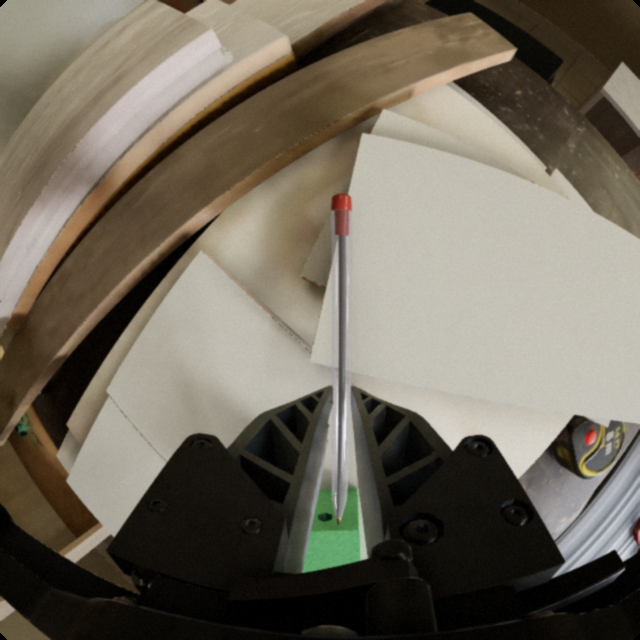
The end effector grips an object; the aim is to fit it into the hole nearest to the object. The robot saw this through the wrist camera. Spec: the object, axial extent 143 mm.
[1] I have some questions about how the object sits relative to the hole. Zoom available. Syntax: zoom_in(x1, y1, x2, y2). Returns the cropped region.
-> zoom_in(290, 480, 390, 580)
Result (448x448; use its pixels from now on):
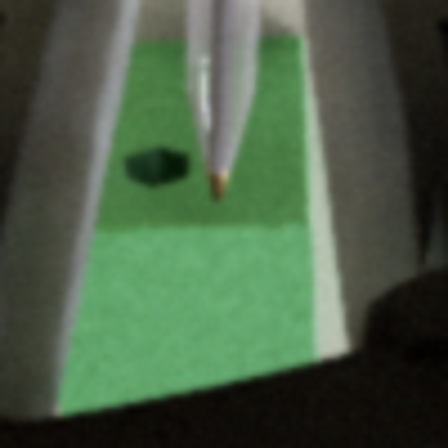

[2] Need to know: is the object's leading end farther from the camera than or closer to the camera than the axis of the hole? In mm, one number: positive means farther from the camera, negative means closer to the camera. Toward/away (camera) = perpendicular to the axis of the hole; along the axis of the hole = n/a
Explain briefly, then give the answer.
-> Leading end at (217, 201), hole at (156, 166)
Gap along the axis ≈ 0.6 mm
Pushed straight in, it lands at (217, 205)
Its miss has a component of 44.0 px closer to the camera
Scale that way ≈ 5.01 px/mm
Offset = 44.0 / 5.01 = 8.8 mm
=> -8.8

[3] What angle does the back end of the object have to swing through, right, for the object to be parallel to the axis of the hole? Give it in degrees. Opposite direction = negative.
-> -4

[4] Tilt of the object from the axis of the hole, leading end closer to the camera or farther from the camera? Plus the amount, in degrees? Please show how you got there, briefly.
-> Leading end at (217, 201)
20 mm back along its center line: (221, 76)
If it were straight, that would be at (205, 52)
The difference has a component of 20.9 px closer to the camera
At about 4.92 px/mm, that's 20.9 / 4.92 = 4.2 mm
Its back end leans asin(4.2 / 20) = 12° that way, so its leading end points farther from the camera
=> 12° farther

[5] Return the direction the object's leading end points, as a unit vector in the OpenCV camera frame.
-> [0.01, 0.98, 0.19]
